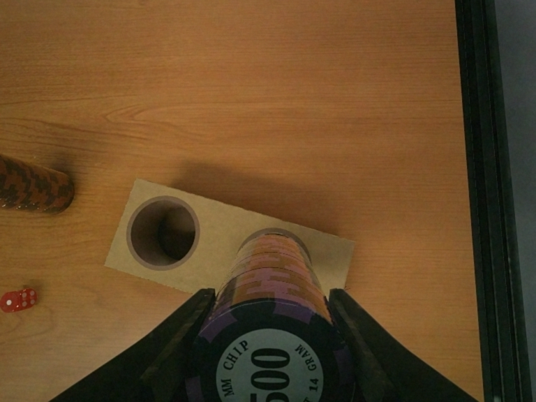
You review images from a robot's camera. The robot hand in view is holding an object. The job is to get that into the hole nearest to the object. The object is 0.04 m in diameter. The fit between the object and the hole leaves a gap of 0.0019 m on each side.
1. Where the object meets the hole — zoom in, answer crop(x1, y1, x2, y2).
crop(180, 152, 430, 402)
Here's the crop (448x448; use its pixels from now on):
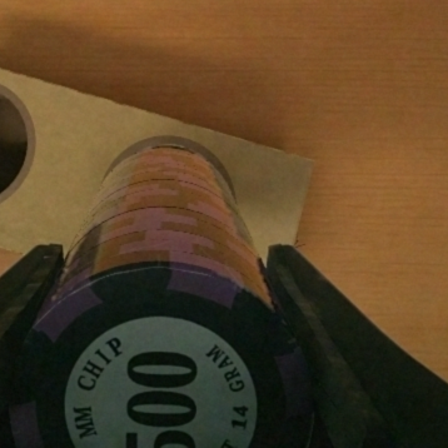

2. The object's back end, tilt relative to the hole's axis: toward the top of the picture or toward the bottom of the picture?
Down

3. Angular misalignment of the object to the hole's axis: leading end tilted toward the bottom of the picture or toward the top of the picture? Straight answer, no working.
Up

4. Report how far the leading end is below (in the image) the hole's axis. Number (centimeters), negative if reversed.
-0.06

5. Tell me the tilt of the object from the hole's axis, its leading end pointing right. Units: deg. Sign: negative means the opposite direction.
-1
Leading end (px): (164, 218)
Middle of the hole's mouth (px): (166, 205)
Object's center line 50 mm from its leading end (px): (162, 324)
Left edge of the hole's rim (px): (106, 204)
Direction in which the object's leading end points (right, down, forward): [0.02, -0.08, 1.00]
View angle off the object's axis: 20 deg

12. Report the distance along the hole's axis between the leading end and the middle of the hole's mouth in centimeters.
Unclear when looking along the axis: probably 3.20 to 5.00 cm. A look from the side would settle it.
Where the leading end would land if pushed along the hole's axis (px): (166, 203)
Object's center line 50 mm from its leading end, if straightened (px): (158, 259)
